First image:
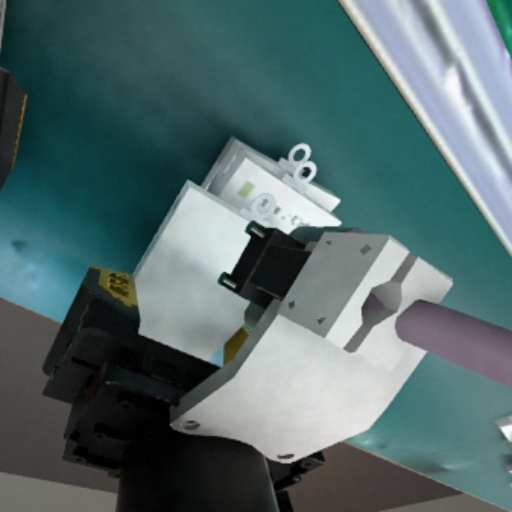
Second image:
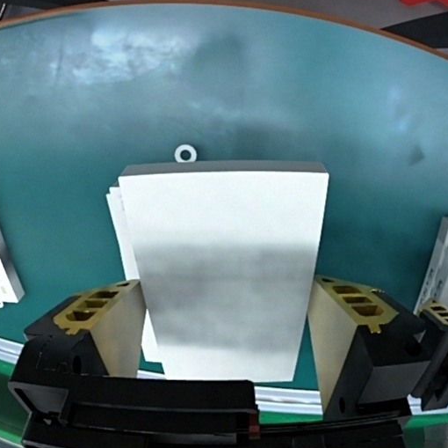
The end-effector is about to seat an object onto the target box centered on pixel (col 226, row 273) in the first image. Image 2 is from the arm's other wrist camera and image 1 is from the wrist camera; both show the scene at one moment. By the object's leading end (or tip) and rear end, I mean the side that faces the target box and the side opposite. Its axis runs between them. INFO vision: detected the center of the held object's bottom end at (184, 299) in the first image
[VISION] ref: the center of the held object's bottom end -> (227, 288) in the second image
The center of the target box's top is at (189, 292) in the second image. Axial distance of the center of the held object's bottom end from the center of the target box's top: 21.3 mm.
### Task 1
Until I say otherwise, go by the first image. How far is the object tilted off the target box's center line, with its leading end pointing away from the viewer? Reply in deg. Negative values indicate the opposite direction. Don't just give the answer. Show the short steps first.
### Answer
If it were straight, the object would be seen about 43° from end-on
It's seen about 37° from end-on
Its rear end leans 43 - 37 = 6° toward the viewer, so its leading end points away from the viewer
Answer: 6

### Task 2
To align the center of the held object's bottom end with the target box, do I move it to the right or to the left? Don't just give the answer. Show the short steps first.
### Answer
Leading end at (184, 299), target box at (226, 273)
Gap along the axis ≈ 21.3 mm
Pushed straight on, it lands at (182, 279)
Its miss has a component of 44.5 px to the left
Scale that way ≈ 1.42 px/mm
Offset = 44.5 / 1.42 = 31.3 mm
Answer: right

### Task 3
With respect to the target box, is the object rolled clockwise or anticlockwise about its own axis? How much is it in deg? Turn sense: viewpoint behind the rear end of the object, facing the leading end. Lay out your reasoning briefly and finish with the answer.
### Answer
Across its leading end, its midline runs from (131, 275) to (231, 320)
Matched to the target box, that would run from (132, 275) to (231, 321)
So it's rolled about 1° anticlockwise
Answer: 1° anticlockwise

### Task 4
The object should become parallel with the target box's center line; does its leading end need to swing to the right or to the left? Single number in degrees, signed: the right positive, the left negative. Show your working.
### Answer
Leading end at (184, 299)
10 mm back along its center line: (185, 308)
If it were straight, that would be at (185, 310)
The difference has a component of 0.2 px to the right
At about 1.56 px/mm, that's 0.2 / 1.56 = 0.1 mm
Its rear end leans asin(0.1 / 10) = 1° that way, so its leading end points to the left
Answer: 1

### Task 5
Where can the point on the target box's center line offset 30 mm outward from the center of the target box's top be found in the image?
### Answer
(234, 301)

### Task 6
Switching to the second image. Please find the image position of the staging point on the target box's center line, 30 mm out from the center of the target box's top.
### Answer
(180, 327)

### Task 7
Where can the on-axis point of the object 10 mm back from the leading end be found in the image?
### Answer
(226, 302)

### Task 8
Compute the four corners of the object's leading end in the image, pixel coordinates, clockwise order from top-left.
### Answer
(127, 164), (321, 161), (290, 364), (169, 364)

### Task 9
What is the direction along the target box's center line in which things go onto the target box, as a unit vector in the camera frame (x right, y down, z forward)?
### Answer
[0.06, -0.56, 0.83]

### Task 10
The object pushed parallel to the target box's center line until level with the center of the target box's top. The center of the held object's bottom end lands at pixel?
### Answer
(230, 265)
